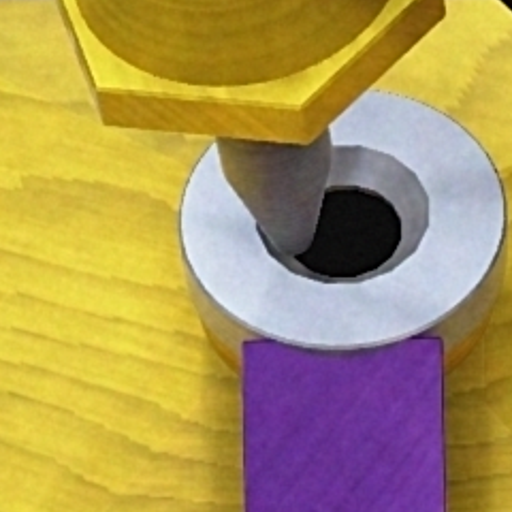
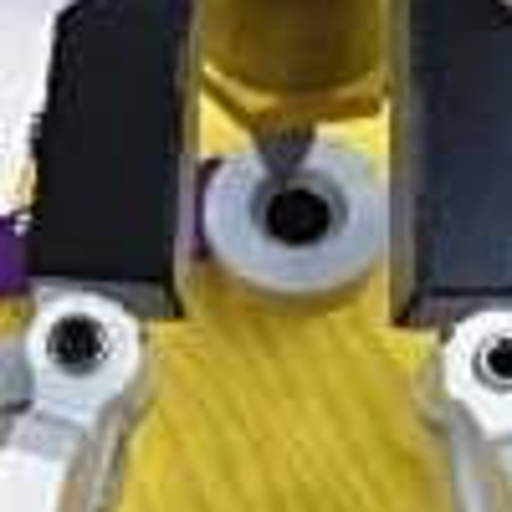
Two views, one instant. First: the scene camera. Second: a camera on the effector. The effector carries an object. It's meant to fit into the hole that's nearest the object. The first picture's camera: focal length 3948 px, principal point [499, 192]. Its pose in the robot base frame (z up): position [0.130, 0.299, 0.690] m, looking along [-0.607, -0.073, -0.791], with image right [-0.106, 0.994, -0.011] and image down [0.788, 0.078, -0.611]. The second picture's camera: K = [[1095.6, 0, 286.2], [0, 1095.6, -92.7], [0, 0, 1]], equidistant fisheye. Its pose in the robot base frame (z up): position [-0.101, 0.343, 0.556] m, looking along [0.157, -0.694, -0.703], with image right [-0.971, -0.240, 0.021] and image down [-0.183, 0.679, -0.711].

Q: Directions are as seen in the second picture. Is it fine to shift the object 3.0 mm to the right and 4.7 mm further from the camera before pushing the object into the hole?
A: No. That move goes the wrong way. Tilt the object's tail end 4 degrees nearer to the camera, pivoting on its bottom. Shift the object 3.0 mm to the right and 4.7 mm nearer to the camera. Then guide it straight in.
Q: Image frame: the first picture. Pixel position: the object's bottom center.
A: [293, 239]
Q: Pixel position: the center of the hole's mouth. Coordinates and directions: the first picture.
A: [342, 213]
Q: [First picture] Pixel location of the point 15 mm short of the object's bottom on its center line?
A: [272, 135]
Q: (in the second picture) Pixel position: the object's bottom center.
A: [280, 180]
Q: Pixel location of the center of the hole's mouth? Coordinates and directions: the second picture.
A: [298, 208]
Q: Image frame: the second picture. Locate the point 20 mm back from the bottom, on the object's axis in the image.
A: [286, 102]
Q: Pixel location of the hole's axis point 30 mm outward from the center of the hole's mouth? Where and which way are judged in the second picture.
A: [304, 99]
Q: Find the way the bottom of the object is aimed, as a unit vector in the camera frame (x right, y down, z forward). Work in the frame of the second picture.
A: [-0.04, 0.76, 0.65]
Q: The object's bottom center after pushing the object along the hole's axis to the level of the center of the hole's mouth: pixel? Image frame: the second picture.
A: [280, 182]
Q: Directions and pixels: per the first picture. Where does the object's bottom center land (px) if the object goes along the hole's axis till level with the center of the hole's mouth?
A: [293, 244]
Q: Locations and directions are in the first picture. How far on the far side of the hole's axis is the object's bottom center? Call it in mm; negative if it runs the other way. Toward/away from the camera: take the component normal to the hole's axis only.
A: -3.0
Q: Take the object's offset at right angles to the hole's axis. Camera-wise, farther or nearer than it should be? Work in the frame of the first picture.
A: Nearer
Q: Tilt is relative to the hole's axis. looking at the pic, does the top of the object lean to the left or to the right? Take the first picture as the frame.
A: left
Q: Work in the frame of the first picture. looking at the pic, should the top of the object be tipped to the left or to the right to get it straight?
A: right
